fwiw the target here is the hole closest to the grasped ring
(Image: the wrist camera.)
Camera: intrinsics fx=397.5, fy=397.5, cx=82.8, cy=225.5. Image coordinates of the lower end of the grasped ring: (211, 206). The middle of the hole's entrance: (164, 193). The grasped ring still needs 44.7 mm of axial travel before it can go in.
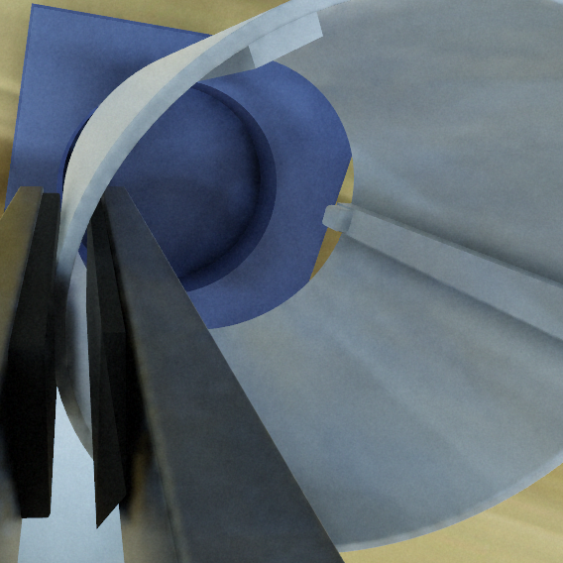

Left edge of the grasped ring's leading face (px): (62, 208)
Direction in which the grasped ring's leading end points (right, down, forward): [-0.02, -0.31, 0.95]
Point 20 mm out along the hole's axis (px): (170, 202)
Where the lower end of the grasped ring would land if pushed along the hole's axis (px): (184, 185)
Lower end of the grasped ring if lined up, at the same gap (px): (182, 218)

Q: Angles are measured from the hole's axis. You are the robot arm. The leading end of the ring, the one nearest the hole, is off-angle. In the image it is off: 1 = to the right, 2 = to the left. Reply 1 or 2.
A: 2

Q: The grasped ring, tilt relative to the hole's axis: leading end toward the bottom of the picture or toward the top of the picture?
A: Up

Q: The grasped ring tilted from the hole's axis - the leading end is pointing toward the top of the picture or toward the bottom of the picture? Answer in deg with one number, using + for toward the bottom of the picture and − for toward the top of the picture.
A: -4.4

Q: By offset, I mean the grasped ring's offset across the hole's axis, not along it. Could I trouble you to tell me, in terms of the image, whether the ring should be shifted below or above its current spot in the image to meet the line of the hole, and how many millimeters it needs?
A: Below, 3 mm

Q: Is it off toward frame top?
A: Yes

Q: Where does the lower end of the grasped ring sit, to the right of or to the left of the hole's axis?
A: Right
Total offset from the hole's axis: 8 mm
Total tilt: 7.3°
